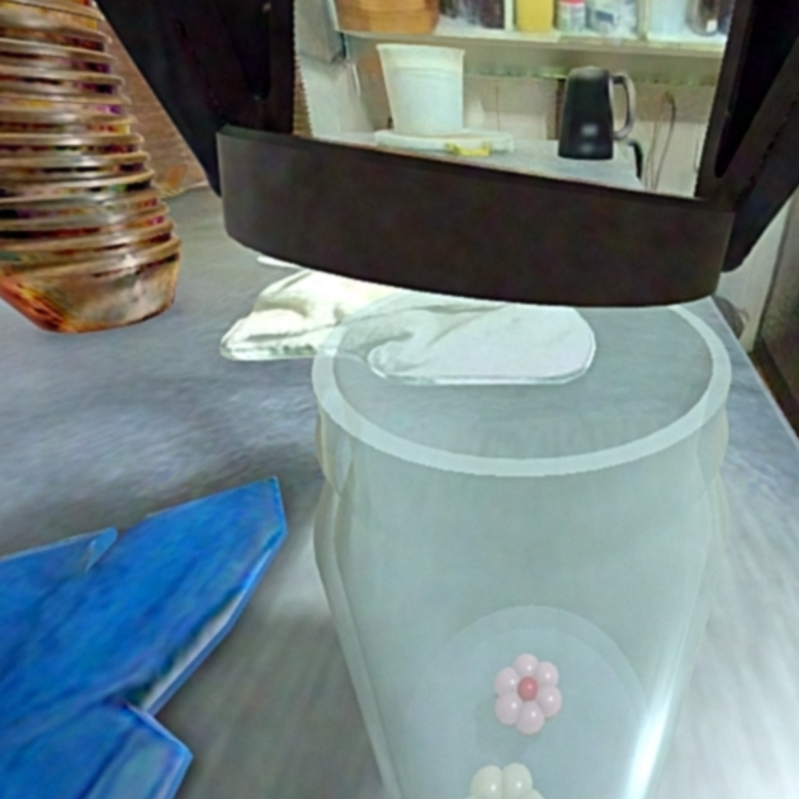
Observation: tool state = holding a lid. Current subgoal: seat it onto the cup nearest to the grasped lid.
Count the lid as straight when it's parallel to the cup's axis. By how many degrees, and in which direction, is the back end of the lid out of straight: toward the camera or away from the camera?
8°, away from the camera
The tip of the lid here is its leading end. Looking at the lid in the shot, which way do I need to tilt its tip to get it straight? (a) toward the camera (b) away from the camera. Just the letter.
b
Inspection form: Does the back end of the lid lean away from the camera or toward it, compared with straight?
The back end leans 8° away from the camera.
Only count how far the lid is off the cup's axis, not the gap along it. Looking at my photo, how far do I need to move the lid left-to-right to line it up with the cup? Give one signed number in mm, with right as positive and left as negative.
+5.4 mm
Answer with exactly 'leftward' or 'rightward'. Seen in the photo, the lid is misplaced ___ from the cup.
leftward
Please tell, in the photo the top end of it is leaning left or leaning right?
right
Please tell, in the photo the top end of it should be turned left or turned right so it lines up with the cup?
left
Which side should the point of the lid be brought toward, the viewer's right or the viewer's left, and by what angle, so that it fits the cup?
The viewer's right, 7°
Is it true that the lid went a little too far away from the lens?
Yes
